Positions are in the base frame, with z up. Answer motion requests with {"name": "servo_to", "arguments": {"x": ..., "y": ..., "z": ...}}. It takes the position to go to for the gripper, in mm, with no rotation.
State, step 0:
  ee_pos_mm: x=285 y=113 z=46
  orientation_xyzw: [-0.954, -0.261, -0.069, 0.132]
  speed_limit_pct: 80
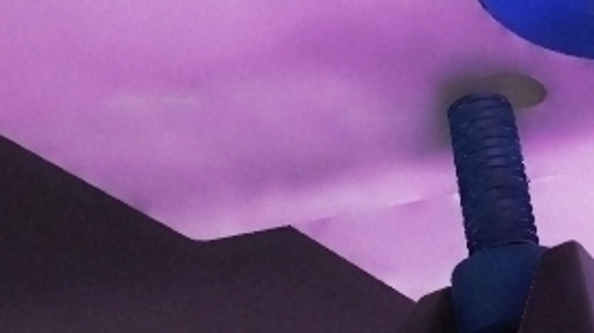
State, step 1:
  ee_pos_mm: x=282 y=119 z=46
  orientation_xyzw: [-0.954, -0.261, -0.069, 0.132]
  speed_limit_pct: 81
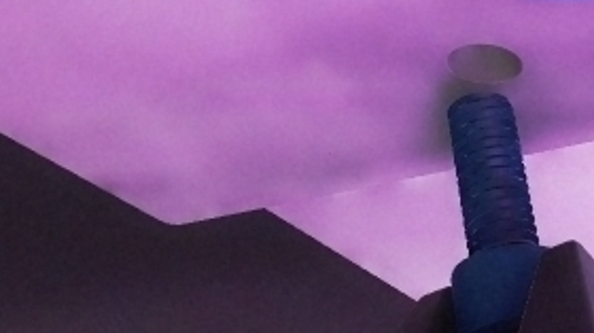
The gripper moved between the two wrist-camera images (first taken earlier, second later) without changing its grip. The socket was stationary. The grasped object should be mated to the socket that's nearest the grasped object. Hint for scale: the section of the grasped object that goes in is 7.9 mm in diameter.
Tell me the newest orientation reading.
[-0.954, -0.261, -0.069, 0.132]
